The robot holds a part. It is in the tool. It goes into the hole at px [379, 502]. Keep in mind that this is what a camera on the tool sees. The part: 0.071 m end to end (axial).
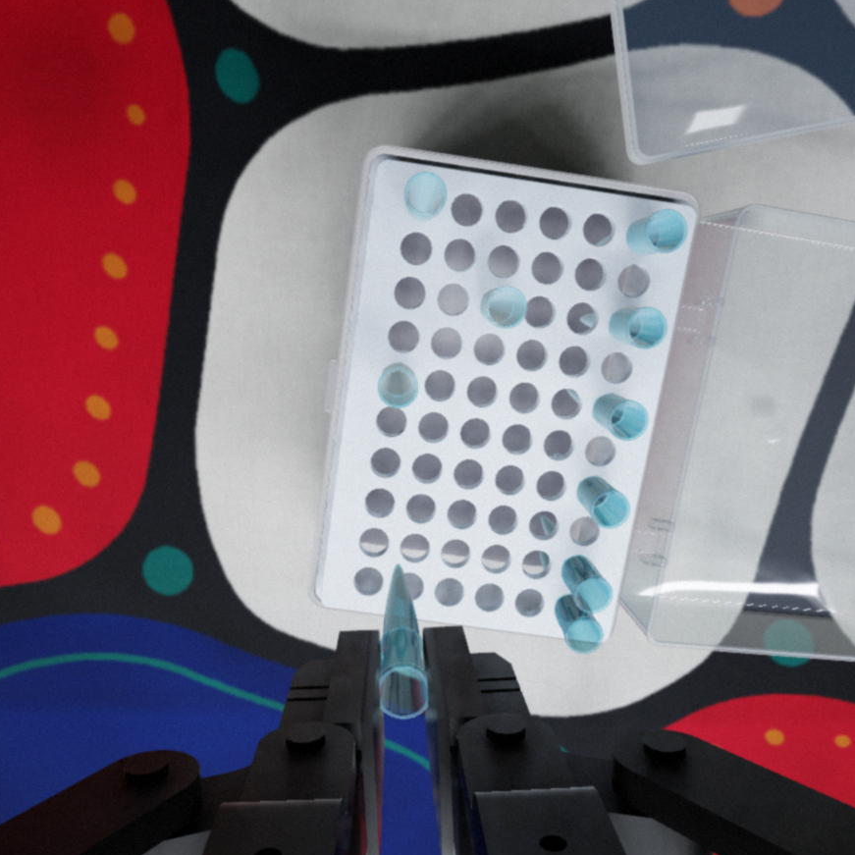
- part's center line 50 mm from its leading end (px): [401, 644]

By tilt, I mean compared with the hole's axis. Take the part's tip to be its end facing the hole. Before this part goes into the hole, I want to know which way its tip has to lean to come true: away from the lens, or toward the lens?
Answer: Toward the lens

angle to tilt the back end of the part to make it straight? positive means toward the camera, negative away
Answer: -2°
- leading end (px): [398, 566]

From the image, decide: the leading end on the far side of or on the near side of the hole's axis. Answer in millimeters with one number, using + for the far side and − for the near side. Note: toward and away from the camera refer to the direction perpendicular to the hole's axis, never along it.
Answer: 11

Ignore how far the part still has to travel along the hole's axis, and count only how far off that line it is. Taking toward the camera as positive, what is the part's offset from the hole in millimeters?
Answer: -11 mm
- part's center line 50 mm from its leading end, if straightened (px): [400, 651]
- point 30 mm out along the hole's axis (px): [378, 535]

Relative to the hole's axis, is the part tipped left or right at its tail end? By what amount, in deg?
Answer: 0°

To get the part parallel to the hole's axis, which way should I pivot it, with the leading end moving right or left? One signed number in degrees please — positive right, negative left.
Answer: 0
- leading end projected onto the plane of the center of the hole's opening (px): [397, 546]

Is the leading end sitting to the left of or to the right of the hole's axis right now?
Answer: right

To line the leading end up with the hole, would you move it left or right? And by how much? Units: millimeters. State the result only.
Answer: left, 5 mm
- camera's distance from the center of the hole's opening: 22.8 cm
